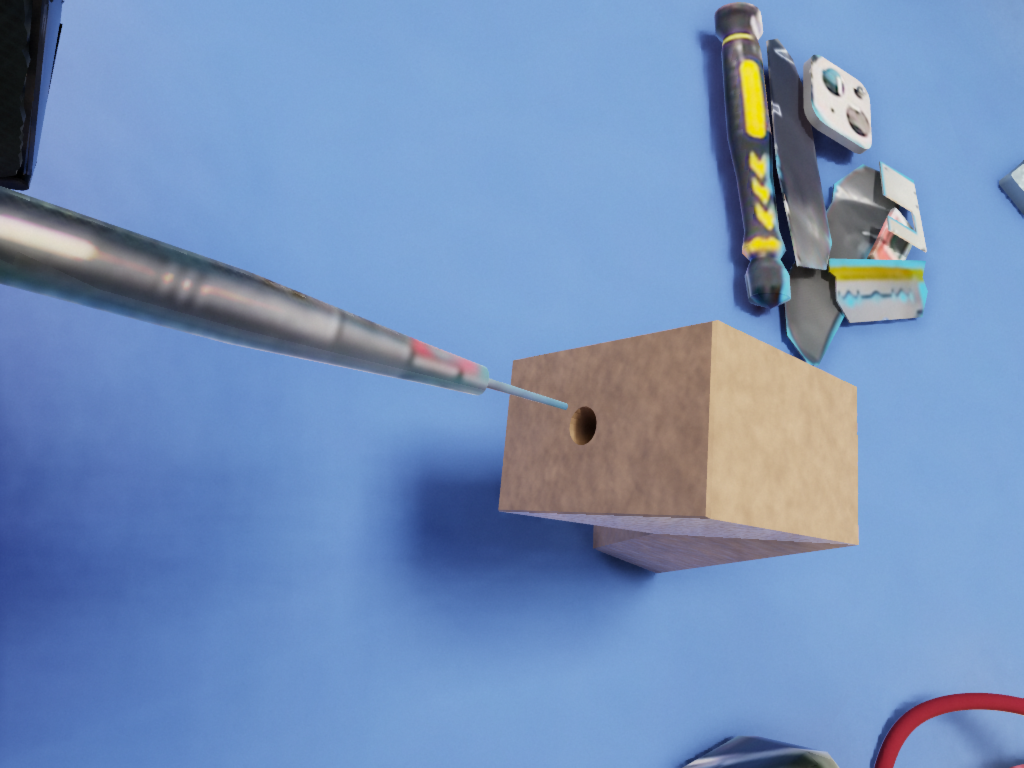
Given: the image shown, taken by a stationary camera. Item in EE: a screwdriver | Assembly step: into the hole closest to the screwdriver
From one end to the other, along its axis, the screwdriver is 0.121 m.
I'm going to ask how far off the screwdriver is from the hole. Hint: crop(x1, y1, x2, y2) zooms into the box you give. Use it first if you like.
crop(460, 300, 650, 490)
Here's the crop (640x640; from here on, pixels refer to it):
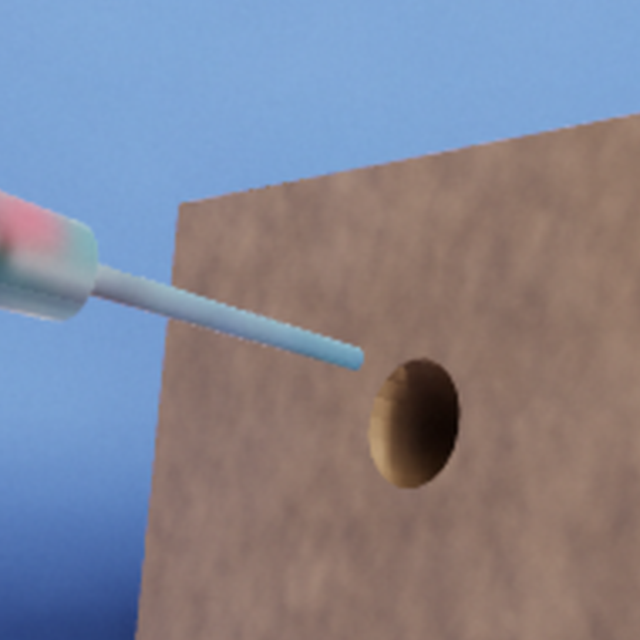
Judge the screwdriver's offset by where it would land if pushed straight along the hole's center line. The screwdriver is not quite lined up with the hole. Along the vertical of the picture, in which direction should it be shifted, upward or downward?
Downward
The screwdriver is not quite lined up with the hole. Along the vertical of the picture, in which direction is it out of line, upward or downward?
Upward
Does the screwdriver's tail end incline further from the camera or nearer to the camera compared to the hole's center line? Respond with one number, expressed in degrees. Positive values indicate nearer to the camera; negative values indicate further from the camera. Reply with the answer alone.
0
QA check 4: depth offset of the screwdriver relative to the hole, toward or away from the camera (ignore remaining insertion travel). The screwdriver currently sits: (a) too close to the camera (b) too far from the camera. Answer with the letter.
a
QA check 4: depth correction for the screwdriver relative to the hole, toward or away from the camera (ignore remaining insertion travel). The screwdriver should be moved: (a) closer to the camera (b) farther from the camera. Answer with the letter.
b
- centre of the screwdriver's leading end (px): (356, 359)
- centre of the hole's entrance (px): (414, 423)
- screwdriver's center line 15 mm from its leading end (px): (136, 292)
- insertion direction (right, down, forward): [0.74, 0.22, 0.63]
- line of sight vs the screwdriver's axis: 46 degrees
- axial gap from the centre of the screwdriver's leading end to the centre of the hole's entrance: 6.8 mm
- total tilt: 1 degree
